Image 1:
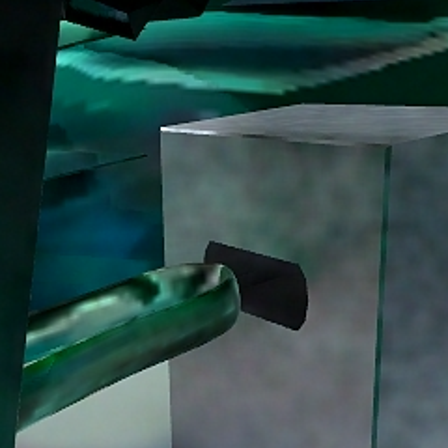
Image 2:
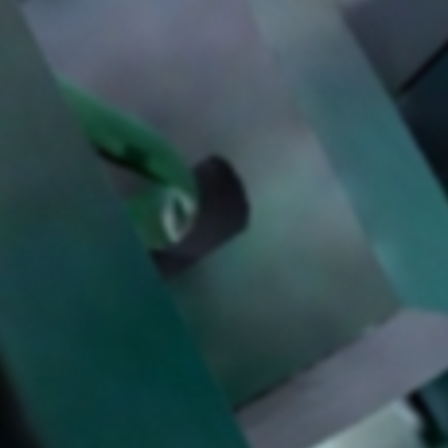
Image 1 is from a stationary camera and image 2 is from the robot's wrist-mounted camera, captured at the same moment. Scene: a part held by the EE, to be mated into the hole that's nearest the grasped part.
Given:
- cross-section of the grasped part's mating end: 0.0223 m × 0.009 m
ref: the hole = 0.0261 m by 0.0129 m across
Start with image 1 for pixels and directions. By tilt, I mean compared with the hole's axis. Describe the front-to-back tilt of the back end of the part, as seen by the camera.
Leaning away from the camera
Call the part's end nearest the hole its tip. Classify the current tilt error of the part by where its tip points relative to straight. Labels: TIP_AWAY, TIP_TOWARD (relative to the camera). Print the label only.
TIP_TOWARD
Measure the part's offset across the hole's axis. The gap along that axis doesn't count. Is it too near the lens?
No
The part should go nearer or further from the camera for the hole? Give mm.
Nearer, 3 mm.
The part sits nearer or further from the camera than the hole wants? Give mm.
Further, 3 mm.
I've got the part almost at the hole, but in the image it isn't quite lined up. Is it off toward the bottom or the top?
top
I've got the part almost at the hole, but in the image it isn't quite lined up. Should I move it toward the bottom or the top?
bottom
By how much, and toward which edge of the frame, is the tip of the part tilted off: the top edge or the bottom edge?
4° toward the top edge
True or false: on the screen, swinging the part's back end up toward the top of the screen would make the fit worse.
False
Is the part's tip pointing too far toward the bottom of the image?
No
